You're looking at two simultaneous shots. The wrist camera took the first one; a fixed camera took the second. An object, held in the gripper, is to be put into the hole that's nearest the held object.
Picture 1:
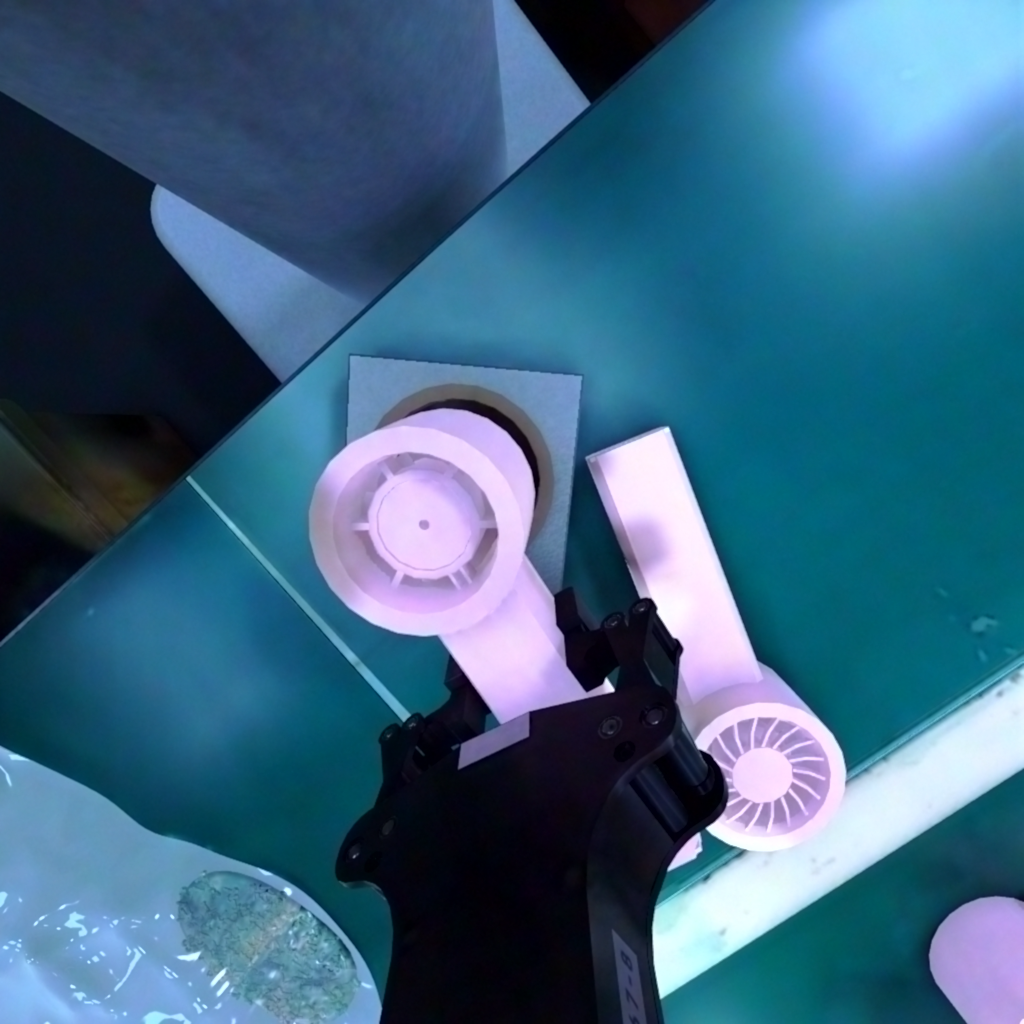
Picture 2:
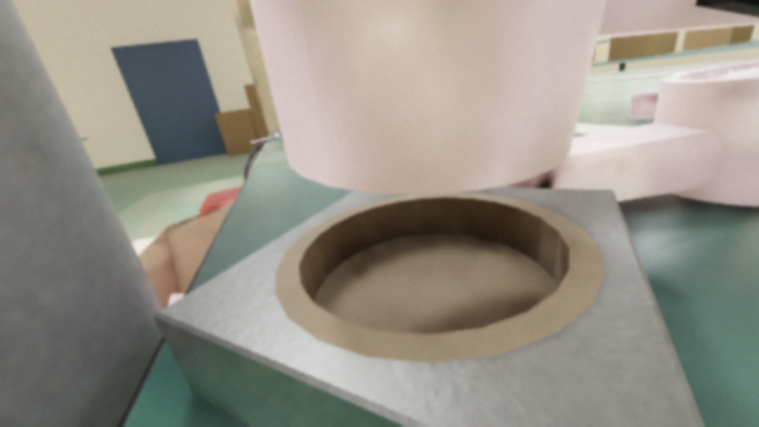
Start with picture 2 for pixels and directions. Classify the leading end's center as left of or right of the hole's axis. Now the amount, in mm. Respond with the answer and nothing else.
1.2 mm right
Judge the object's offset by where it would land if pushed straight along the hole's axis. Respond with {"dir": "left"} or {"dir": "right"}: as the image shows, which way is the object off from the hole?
{"dir": "right"}
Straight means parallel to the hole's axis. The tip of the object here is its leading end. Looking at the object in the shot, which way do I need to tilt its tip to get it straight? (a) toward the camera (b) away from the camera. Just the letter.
a
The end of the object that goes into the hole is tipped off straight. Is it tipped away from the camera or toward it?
away
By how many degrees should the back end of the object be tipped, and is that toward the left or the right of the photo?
4°, toward the left.
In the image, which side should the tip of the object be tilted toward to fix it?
Right
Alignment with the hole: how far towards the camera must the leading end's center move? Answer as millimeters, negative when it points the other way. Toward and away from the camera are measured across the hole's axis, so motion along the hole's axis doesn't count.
+0.3
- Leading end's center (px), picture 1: [449, 494]
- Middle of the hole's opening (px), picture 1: [457, 482]
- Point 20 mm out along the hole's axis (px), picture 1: [450, 489]
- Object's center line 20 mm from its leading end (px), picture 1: [437, 509]
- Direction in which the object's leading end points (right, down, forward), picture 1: [0.11, -0.27, 0.96]
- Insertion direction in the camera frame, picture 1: [0.03, -0.17, 0.99]
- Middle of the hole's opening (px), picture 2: [424, 241]
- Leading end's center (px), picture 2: [420, 139]
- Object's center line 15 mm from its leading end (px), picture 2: [419, 67]
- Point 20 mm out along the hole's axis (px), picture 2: [417, 166]
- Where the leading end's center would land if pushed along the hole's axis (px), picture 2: [428, 240]
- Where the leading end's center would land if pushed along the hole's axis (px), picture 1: [458, 485]
